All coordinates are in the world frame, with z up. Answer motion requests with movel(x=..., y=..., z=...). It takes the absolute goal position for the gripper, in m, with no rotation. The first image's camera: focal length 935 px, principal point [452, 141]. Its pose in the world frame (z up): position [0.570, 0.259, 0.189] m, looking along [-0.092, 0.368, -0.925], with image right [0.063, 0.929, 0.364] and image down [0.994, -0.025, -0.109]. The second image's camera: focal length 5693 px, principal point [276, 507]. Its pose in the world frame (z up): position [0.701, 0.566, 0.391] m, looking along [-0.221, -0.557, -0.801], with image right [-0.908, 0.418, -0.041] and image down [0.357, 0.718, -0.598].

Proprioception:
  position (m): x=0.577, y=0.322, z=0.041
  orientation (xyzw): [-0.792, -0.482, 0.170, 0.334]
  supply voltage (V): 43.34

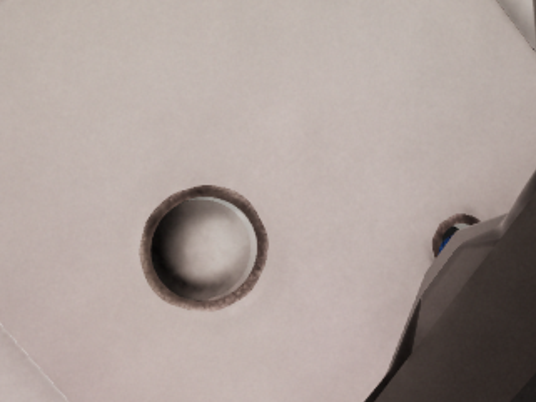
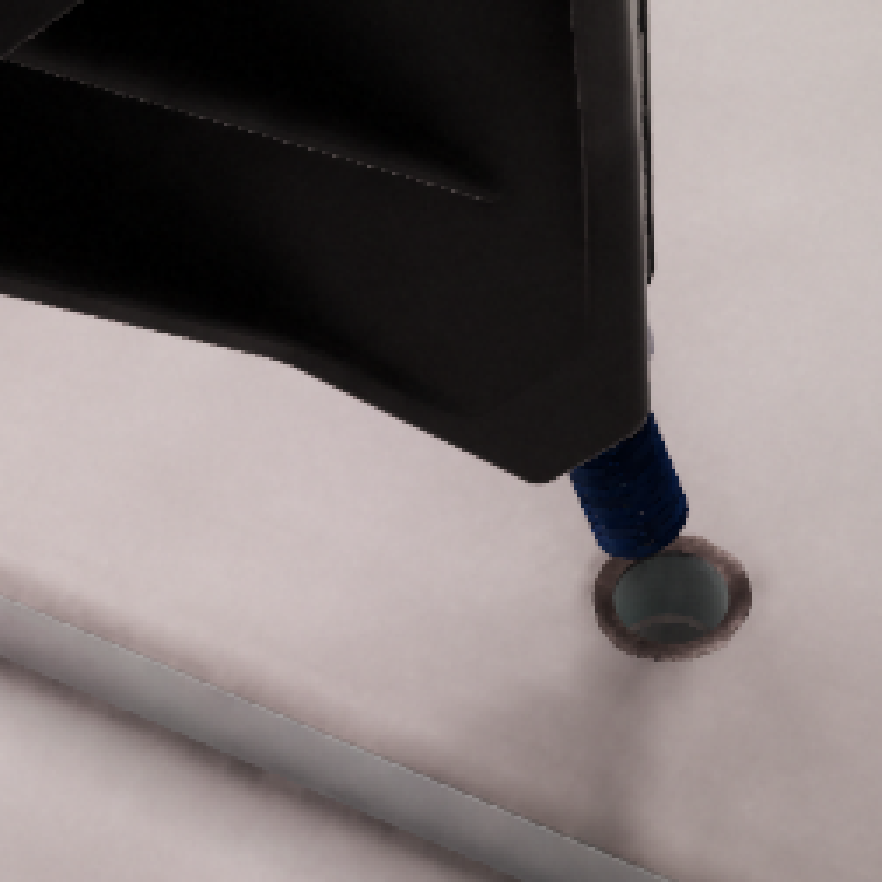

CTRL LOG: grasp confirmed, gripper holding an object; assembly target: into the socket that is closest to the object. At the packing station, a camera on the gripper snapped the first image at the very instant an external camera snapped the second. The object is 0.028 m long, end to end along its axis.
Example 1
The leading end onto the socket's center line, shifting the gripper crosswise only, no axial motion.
movel(x=0.576, y=0.326, z=0.041)
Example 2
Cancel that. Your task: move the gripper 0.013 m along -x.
movel(x=0.564, y=0.322, z=0.041)
